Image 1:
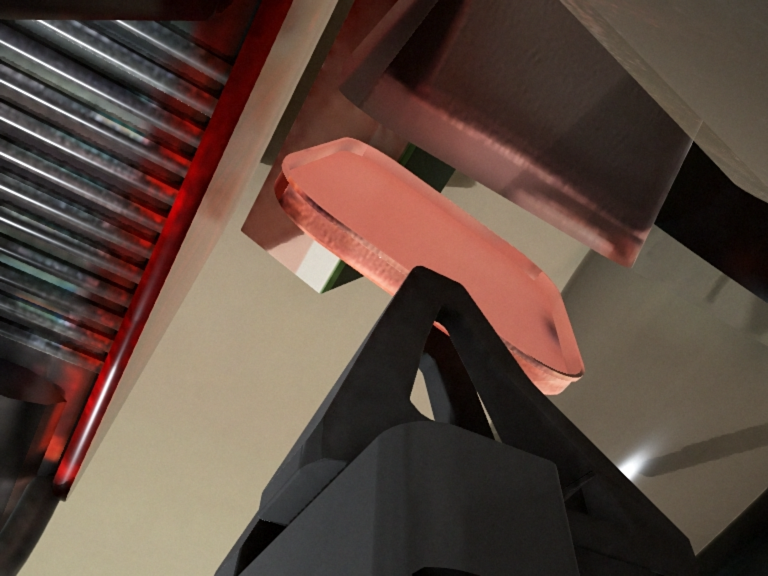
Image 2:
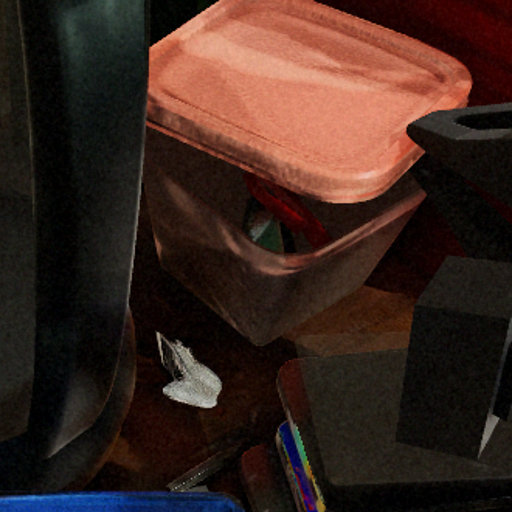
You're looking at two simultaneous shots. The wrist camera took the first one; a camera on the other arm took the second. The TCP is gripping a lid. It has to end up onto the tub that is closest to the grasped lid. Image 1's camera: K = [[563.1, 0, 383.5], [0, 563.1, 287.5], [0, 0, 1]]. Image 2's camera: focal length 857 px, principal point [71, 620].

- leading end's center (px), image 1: [447, 235]
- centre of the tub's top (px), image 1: [472, 152]
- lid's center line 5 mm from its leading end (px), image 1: [438, 246]
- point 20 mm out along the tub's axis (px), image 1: [439, 203]
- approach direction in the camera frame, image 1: [0.50, -0.78, -0.37]
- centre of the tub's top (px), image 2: [286, 153]
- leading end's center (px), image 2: [295, 96]
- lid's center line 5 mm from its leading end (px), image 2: [298, 82]
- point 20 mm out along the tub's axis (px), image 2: [297, 104]
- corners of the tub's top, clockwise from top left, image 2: [116, 138], [286, 56], [462, 169], [286, 271]
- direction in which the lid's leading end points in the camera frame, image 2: [-0.03, 0.51, 0.86]
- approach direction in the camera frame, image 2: [0.01, 0.47, 0.88]
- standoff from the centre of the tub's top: 27.4 mm
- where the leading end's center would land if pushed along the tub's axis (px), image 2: [280, 165]
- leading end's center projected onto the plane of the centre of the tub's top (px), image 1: [493, 166]
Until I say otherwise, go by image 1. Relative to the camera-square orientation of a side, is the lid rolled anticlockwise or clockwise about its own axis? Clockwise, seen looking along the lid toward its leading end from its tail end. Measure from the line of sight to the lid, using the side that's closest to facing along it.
clockwise
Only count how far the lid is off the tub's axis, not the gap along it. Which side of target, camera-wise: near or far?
Near.
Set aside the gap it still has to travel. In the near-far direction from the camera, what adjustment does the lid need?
Move it farther from the camera.
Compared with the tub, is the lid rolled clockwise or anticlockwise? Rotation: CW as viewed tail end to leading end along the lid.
anticlockwise
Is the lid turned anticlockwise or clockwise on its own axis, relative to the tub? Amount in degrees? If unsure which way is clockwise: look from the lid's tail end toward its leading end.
anticlockwise, 15°
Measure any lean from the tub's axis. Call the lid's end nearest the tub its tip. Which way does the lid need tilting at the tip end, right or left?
Left
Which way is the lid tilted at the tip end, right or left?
Right
